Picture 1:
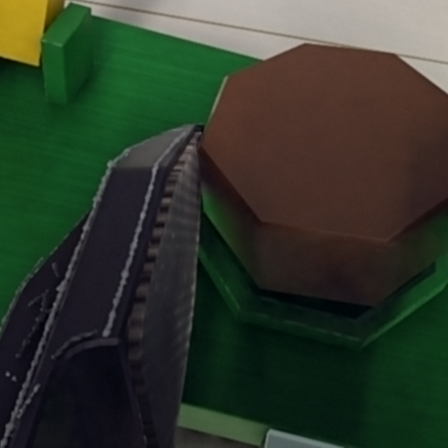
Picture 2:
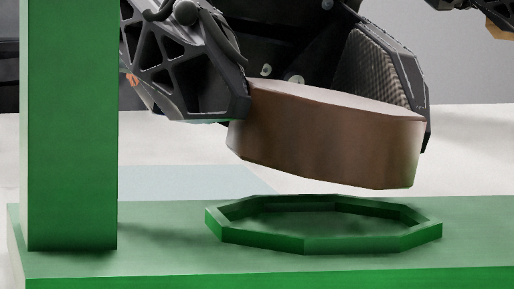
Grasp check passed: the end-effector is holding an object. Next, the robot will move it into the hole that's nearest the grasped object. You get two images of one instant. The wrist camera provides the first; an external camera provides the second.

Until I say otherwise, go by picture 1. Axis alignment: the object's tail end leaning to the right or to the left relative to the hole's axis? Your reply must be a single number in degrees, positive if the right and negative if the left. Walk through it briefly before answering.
Bottom at [331, 191]
10 mm back along its center line: [334, 155]
If it were straight, that would be at [344, 158]
The difference has a component of 10.1 px to the left
At about 5.68 px/mm, that's 10.1 / 5.68 = 1.8 mm
Its tail end leans asin(1.8 / 10) = 10° that way, so its bottom points to the right
Final answer: -10

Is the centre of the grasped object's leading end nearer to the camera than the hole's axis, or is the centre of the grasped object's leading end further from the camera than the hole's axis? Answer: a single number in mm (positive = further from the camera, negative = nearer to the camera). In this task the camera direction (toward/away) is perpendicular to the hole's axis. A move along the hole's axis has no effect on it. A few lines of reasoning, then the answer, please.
Picture 1: bottom at [331, 191], hole at [322, 198]
Picture 2: bottom at [317, 168], hole at [322, 213]
Let g be the gap along the axis, d the offset away from picture 1's camera, and s the offset to the right in picture 1
s ≈ 1.1 mm
In picture 1 it looks 1.9 mm out along the axis: 0.61 g + 0.8 d - 0.01 s = 1.9
In picture 2 it looks 11.3 mm out along the axis: 0.98 g - 0.19 d - 0.01 s = 11.3
Solving: g = 10.5 mm, d = -5.6 mm
Final answer: -5.6
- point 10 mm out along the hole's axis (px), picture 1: [333, 169]
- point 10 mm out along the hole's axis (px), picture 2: [323, 173]
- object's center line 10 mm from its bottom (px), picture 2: [325, 128]
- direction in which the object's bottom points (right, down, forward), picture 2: [-0.20, 0.97, 0.12]
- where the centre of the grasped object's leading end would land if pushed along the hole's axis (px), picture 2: [316, 209]
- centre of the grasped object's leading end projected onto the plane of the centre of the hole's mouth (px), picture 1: [319, 221]
